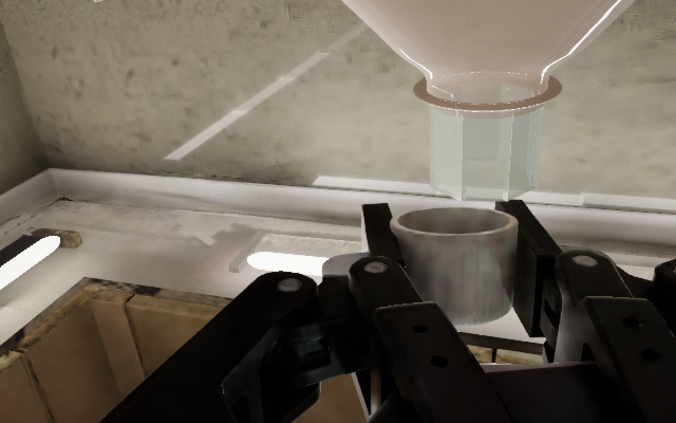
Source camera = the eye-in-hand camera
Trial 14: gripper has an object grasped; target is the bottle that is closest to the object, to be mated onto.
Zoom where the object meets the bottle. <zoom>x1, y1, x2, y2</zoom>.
<zoom>260, 90, 550, 380</zoom>
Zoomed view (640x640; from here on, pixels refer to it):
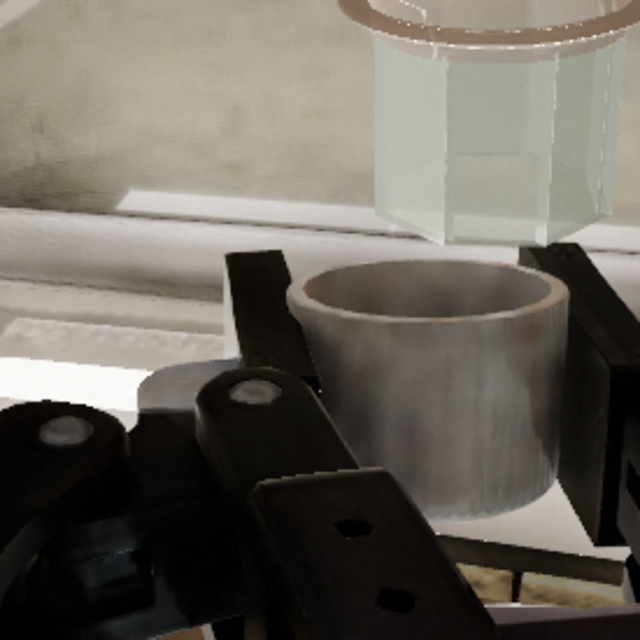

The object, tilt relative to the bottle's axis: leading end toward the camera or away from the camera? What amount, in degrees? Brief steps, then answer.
Leading end at (425, 284)
20 mm back along its center line: (423, 448)
If it were straight, that would be at (423, 428)
The difference has a component of 24.6 px toward the camera
At about 4.82 px/mm, that's 24.6 / 4.82 = 5.1 mm
Its back end leans asin(5.1 / 20) = 15° that way, so its leading end points away from the camera
Answer: away, 15°

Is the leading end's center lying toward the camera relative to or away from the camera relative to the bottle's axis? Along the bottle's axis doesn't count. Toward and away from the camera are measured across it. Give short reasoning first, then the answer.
Leading end at (425, 284), bottle at (487, 194)
Gap along the axis ≈ 10.6 mm
Pushed straight on, it lands at (426, 200)
Its miss has a component of 7.0 px toward the camera
Scale that way ≈ 3.78 px/mm
Offset = 7.0 / 3.78 = 1.9 mm
Answer: toward

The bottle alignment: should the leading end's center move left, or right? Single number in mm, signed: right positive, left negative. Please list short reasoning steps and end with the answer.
Leading end at (425, 284), bottle at (487, 194)
Gap along the axis ≈ 10.6 mm
Pushed straight on, it lands at (426, 200)
Its miss has a component of 60.9 px left
Scale that way ≈ 9.13 px/mm
Offset = 60.9 / 9.13 = 6.7 mm
Answer: +6.7

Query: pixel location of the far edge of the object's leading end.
(429, 254)

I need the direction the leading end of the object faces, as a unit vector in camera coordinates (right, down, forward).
[-0.03, -0.97, -0.23]

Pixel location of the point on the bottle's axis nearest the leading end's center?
(484, 278)
